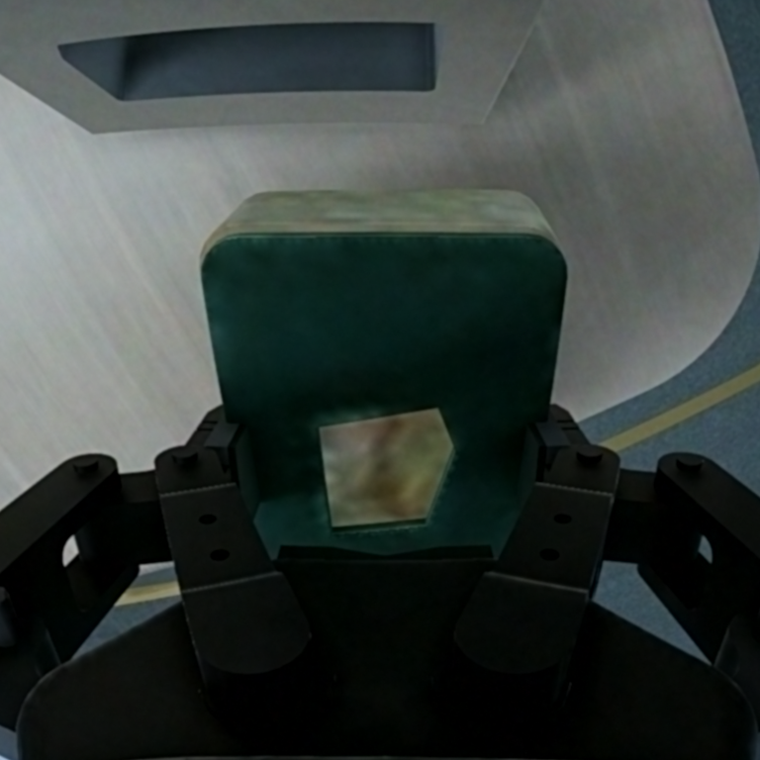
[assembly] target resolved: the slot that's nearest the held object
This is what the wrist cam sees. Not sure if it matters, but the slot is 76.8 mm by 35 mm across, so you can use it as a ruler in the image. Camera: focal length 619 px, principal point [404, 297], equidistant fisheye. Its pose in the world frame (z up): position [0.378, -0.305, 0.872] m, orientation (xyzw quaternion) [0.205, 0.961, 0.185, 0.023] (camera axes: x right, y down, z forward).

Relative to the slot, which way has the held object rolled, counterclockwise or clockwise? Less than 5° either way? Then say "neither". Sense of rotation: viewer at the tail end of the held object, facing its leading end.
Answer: neither
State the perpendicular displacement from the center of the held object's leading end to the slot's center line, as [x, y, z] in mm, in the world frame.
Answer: [23.5, -12.5, 3.8]
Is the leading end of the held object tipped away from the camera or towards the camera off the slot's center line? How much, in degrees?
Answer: Towards, 26.7°
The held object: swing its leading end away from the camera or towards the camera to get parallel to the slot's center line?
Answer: Away
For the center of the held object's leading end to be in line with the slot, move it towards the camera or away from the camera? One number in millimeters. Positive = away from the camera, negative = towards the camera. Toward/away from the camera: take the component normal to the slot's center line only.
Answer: -1
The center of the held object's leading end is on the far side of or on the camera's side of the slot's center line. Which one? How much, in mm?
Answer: Far side, 1 mm
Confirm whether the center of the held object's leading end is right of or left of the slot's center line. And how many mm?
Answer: Right, 27 mm
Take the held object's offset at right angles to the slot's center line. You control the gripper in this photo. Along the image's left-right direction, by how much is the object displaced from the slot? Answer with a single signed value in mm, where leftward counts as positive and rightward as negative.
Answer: -27 mm
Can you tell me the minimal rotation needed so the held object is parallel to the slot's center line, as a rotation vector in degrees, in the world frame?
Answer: [25, -11, -1]
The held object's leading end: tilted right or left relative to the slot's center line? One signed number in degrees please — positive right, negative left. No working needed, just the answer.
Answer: -3.8
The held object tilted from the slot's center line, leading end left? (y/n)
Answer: Yes
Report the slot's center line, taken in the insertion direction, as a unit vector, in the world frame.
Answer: [-0.38, -0.84, -0.39]
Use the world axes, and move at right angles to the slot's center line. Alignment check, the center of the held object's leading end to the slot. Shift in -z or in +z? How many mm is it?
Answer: +z, 4 mm
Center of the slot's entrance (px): [252, 63]
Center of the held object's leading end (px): [381, 205]
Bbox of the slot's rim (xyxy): [47, 23, 449, 102]
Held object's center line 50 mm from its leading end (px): [385, 413]
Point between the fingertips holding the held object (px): [388, 426]
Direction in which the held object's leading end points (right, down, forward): [0.00, -0.91, -0.43]
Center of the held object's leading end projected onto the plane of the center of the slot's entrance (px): [383, 68]
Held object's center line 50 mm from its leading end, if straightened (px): [381, 457]
